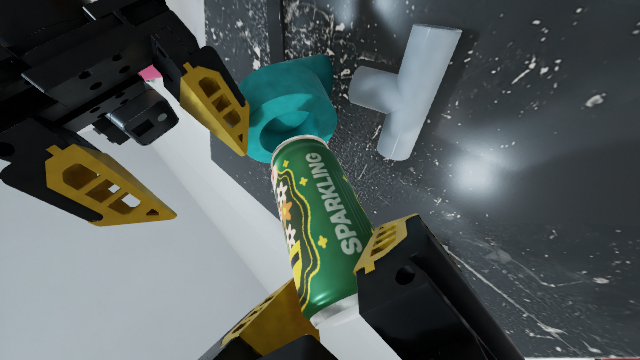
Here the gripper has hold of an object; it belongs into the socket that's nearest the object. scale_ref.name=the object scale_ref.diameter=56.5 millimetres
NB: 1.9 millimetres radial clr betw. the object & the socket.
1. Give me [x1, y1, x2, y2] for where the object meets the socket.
[190, 0, 490, 300]
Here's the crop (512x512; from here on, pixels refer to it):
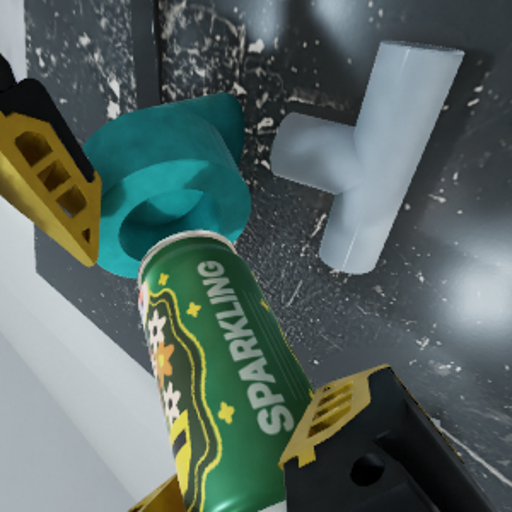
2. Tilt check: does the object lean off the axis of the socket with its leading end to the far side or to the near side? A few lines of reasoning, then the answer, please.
If it were straight, the object would be seen about 58° from end-on
It's seen about 45° from end-on
Its rear end leans 58 - 45 = 13° to the near side, so its leading end points to the far side
Answer: far side
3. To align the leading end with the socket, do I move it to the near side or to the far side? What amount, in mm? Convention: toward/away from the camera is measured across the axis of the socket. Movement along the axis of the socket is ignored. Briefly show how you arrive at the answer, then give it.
Leading end at (189, 272), socket at (172, 230)
Gap along the axis ≈ 32.3 mm
Pushed straight in, it lands at (171, 224)
Its miss has a component of 5.7 px to the near side
Scale that way ≈ 1.16 px/mm
Offset = 5.7 / 1.16 = 4.9 mm
Answer: far side, 4.9 mm
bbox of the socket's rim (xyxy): [118, 189, 223, 263]
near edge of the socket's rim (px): (159, 193)
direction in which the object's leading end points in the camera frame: [-0.30, -0.72, 0.62]
